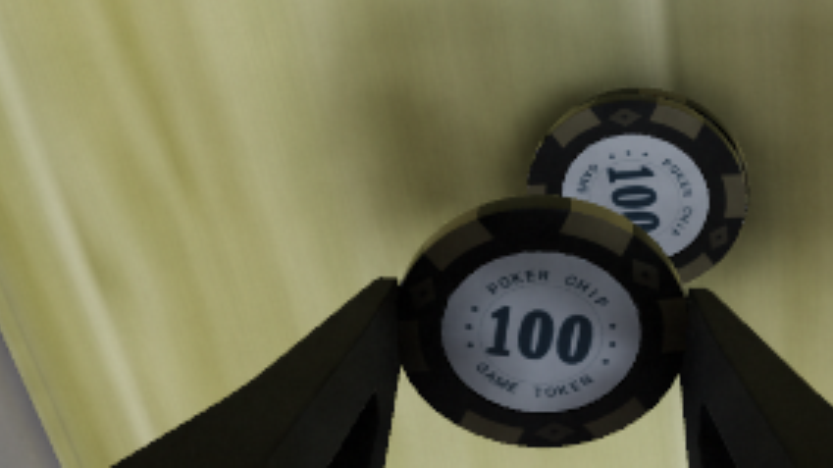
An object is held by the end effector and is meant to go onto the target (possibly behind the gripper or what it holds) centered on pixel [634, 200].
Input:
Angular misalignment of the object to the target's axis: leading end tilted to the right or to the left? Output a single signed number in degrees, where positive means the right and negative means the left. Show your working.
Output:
Leading end at (541, 319)
10 mm back along its center line: (539, 372)
If it were straight, that would be at (529, 372)
The difference has a component of 10.0 px to the right
At about 7.87 px/mm, that's 10.0 / 7.87 = 1.3 mm
Its back end leans asin(1.3 / 10) = 7° that way, so its leading end points to the left
Answer: -7
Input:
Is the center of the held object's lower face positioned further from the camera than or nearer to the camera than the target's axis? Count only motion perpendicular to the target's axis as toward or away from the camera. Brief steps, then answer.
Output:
Leading end at (541, 319), target at (634, 200)
Gap along the axis ≈ 38.7 mm
Pushed straight on, it lands at (574, 179)
Its miss has a component of 10.9 px nearer to the camera
Scale that way ≈ 4.74 px/mm
Offset = 10.9 / 4.74 = 2.3 mm
Answer: Nearer
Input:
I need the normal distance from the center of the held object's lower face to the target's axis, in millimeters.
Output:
11.8
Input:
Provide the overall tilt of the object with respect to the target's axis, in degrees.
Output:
7
